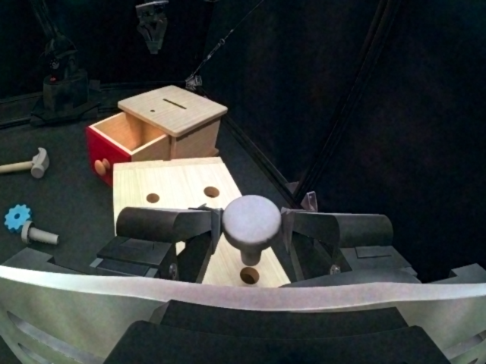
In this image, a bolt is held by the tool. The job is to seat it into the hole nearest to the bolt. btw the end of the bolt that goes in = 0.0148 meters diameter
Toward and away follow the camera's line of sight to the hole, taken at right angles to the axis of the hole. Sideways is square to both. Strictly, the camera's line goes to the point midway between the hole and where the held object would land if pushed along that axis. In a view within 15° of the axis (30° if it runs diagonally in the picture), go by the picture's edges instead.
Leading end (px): [250, 257]
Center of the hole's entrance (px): [249, 275]
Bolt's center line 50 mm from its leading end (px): [251, 222]
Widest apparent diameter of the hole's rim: 20 px
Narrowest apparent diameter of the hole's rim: 17 px
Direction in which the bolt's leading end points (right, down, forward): [0.02, 0.68, 0.74]
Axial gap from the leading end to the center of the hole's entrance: 14 mm
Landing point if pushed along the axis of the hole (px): [245, 266]

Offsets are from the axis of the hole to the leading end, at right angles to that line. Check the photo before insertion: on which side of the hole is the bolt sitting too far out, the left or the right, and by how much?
The left, 6 mm

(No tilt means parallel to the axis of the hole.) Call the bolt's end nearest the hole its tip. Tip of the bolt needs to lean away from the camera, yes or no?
No

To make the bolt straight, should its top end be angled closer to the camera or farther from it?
It should be angled farther from the camera.

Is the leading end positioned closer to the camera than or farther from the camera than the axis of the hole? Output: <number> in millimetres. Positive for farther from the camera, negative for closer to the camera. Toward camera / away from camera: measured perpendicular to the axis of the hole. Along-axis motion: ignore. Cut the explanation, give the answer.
5

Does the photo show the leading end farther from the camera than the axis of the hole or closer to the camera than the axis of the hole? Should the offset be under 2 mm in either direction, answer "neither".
Farther
